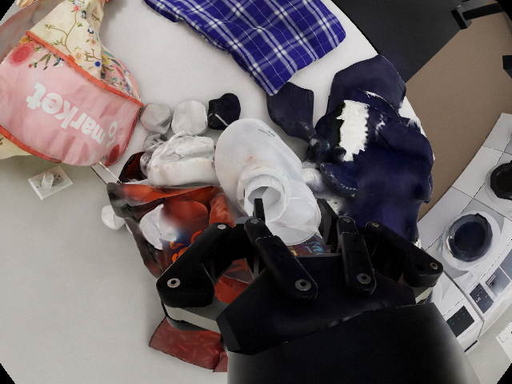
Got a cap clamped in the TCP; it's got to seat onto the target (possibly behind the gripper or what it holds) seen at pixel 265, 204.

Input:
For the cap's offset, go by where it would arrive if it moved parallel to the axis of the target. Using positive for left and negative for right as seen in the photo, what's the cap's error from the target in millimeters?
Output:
-18.7 mm
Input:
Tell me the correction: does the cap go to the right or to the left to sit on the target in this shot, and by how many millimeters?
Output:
To the left, 18.7 millimeters
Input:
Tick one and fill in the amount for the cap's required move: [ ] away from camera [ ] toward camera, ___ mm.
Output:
Away from camera, 4.8 mm
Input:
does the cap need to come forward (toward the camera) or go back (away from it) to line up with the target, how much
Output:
back, 4.8 mm
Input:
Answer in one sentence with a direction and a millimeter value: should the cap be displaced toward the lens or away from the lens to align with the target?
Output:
It should be displaced 4.8 mm away from the lens.
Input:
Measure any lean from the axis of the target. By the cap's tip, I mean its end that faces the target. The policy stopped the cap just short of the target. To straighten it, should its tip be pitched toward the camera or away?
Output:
Its tip should be pitched away from the camera.
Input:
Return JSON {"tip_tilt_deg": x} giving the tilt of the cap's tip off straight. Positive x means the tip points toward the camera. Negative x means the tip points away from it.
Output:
{"tip_tilt_deg": 6}
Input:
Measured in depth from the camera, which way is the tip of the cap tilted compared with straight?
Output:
Toward the camera
